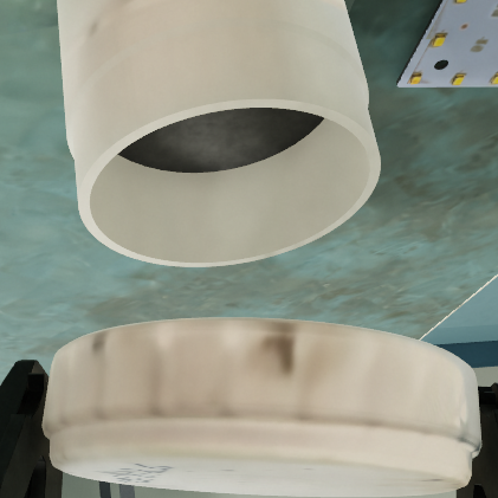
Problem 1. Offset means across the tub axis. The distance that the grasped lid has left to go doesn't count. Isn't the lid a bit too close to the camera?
Yes
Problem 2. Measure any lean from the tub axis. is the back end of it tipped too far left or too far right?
left
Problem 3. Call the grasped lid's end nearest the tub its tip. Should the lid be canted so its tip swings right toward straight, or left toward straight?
Left
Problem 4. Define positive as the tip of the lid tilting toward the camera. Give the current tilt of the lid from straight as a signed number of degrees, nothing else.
4
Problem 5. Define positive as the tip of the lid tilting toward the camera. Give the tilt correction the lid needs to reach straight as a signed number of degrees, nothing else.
-4
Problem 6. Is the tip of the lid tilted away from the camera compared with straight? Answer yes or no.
no
